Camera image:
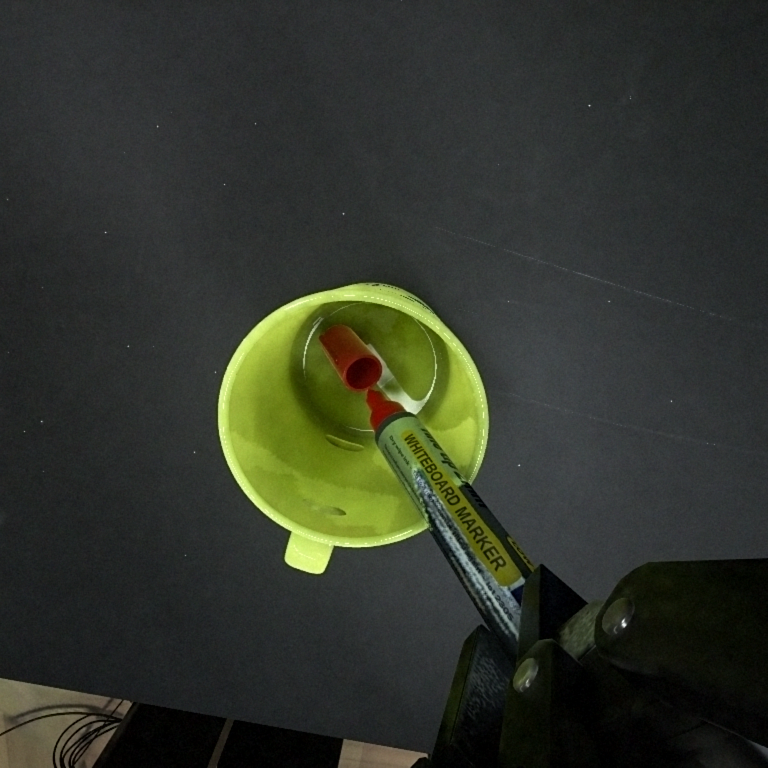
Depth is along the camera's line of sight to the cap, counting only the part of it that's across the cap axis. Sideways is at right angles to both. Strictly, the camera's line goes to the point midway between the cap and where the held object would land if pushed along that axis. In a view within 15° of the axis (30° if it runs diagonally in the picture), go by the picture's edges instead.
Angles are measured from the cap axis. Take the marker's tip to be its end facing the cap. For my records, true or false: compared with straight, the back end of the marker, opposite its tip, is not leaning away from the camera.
False
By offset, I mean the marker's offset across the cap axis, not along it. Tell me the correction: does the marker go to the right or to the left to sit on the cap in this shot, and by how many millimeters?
To the right, 2 millimeters
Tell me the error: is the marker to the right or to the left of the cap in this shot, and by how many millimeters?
To the left, 2 millimeters
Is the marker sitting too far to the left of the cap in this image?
Yes
